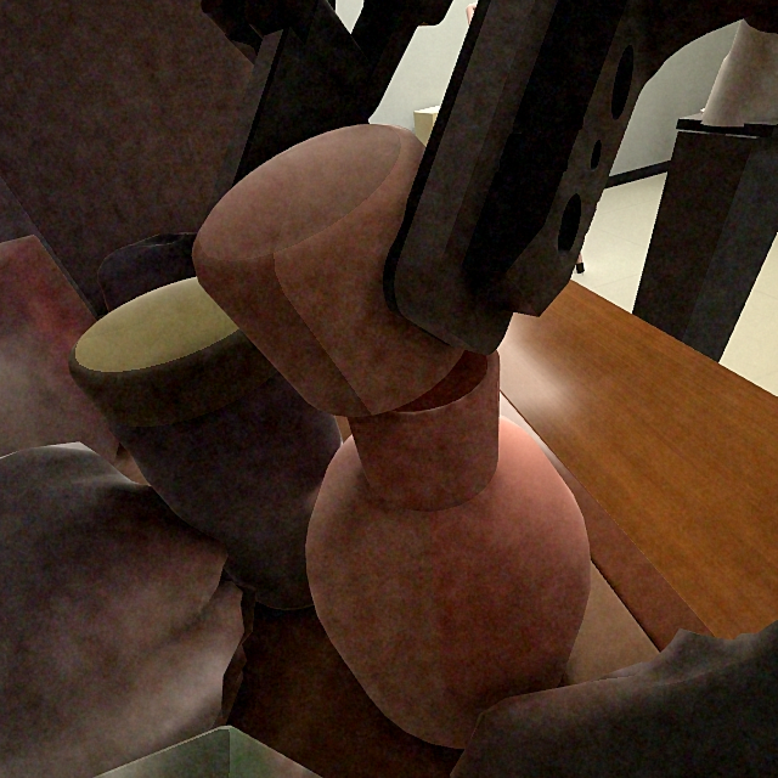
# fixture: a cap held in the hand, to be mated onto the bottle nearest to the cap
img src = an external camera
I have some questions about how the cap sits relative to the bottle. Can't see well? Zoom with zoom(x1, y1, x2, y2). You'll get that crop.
zoom(180, 100, 570, 490)
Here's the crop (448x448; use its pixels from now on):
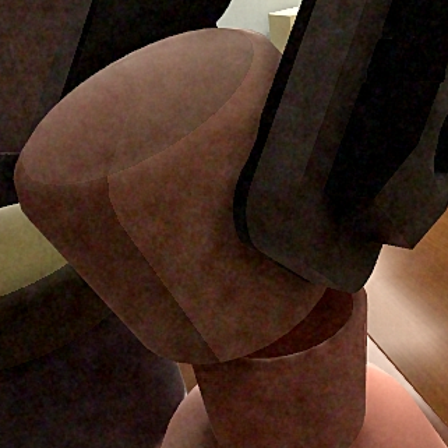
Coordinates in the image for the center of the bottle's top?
(270, 302)
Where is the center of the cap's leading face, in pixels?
(226, 269)
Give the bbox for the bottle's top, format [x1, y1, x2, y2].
[179, 253, 368, 368]
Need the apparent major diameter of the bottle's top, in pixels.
190 px
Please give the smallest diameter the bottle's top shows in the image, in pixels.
113 px
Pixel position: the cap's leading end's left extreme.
(128, 304)
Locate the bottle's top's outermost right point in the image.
(364, 285)
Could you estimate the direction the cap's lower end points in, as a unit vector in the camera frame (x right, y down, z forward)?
[0.34, 0.57, 0.75]
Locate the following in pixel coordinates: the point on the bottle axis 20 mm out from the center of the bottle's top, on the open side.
(253, 180)
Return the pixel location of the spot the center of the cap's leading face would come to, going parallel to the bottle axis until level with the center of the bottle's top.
(233, 303)
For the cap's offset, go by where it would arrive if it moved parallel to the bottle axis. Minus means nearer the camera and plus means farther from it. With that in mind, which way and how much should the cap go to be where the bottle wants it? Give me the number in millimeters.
-1.7 mm
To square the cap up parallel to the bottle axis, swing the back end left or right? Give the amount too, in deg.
right, 12 degrees
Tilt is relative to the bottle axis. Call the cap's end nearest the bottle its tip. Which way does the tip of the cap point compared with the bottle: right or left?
Right
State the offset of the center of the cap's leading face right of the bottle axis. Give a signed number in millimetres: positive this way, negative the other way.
-6.0
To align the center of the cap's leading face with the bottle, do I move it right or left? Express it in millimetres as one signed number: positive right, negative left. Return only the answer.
6.0
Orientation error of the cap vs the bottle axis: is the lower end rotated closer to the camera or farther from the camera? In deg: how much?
farther, 12 degrees
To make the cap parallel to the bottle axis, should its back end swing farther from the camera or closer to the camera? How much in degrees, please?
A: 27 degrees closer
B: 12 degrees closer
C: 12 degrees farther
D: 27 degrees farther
C
